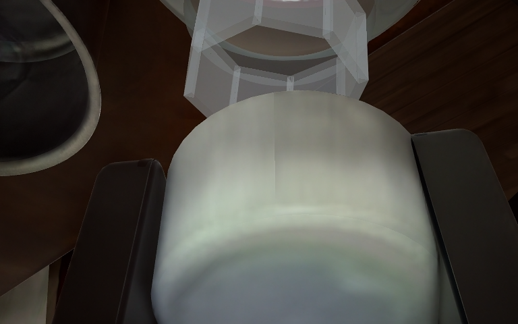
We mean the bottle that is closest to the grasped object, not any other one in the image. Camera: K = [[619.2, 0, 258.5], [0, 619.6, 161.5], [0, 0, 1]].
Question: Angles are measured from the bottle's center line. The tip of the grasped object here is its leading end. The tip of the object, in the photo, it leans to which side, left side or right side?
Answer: left
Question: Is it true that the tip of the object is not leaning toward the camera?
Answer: Yes
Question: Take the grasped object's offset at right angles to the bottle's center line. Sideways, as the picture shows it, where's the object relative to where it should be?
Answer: Too far right
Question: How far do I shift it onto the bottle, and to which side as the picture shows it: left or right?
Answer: 4 mm to the left
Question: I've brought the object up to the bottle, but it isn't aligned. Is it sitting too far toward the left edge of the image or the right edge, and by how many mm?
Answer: The right edge, 4 mm
